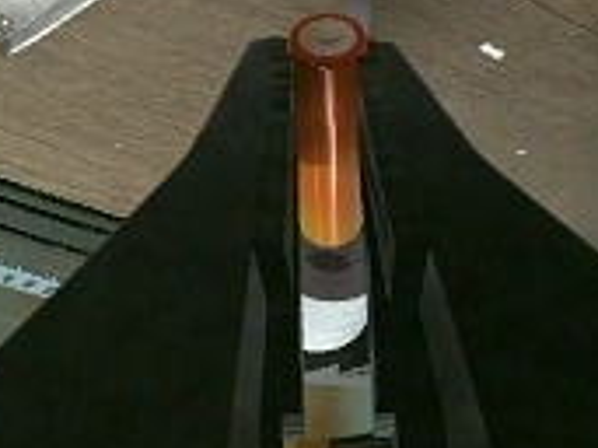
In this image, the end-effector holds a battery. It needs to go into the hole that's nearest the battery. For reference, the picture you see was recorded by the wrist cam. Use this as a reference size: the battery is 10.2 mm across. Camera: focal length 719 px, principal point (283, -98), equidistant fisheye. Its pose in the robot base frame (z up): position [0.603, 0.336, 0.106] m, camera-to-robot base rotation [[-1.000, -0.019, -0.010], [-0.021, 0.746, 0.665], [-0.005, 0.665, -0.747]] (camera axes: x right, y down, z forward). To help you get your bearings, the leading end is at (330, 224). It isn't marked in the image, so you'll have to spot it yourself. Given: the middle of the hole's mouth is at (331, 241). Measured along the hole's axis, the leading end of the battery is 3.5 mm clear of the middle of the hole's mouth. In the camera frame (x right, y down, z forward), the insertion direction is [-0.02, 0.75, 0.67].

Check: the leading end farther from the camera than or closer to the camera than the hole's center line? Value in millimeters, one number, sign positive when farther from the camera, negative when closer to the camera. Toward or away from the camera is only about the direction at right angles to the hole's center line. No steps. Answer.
1.8
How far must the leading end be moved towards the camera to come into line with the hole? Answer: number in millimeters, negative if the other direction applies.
1.8
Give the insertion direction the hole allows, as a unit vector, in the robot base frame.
[0.00, 1.00, 0.00]
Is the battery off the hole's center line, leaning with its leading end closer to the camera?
Yes
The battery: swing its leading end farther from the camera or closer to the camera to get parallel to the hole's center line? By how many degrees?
10° farther
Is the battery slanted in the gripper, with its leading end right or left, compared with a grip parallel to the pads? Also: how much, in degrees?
0°
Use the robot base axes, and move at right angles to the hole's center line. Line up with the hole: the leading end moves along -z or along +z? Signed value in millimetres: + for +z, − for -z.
1.9
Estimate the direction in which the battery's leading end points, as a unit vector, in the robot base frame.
[-0.07, 0.98, 0.19]
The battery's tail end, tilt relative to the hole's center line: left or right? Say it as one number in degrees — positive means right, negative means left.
-6
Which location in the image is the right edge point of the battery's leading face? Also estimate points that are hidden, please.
(360, 227)
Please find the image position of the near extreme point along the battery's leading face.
(324, 248)
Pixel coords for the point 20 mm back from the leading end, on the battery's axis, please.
(329, 151)
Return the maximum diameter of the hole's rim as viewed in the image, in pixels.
63
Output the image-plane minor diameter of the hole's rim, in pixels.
57
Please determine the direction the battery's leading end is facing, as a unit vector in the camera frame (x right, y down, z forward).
[0.05, 0.86, 0.51]
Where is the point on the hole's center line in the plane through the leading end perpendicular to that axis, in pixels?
(333, 234)
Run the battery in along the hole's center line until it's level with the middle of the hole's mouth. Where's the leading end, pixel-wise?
(328, 231)
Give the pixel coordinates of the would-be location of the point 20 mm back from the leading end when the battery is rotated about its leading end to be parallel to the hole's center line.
(340, 172)
